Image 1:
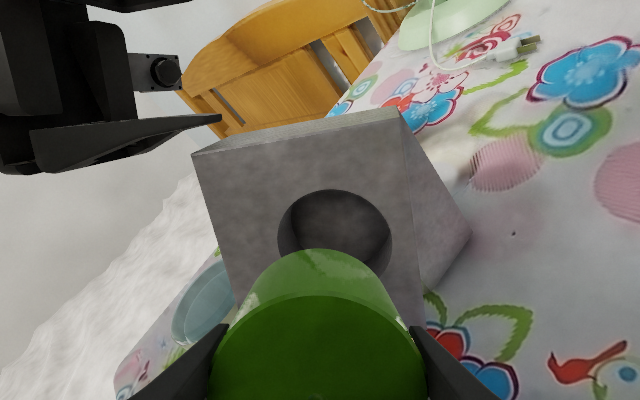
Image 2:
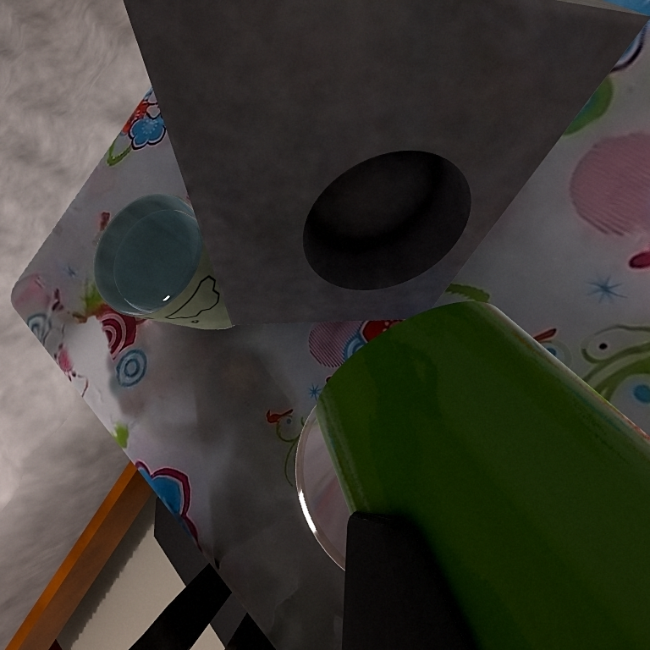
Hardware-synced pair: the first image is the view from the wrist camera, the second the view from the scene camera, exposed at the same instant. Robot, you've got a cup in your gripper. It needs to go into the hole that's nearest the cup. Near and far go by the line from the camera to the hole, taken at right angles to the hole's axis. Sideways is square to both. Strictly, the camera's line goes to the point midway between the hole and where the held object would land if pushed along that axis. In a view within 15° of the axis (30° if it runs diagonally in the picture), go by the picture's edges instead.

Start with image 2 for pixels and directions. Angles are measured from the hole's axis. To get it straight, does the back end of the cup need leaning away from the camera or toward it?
Away from the camera

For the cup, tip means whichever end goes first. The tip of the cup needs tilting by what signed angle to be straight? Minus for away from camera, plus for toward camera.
+6.6°

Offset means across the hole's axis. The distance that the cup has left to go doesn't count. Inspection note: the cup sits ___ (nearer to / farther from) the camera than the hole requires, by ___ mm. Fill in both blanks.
Farther from, 5.9 mm

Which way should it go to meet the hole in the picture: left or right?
Right

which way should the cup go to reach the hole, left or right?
right

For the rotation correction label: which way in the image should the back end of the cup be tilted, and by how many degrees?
Left, 17.0°

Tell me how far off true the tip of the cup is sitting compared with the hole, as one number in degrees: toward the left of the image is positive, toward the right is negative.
17.0°

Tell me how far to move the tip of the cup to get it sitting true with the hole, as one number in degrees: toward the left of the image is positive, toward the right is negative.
-17.0°
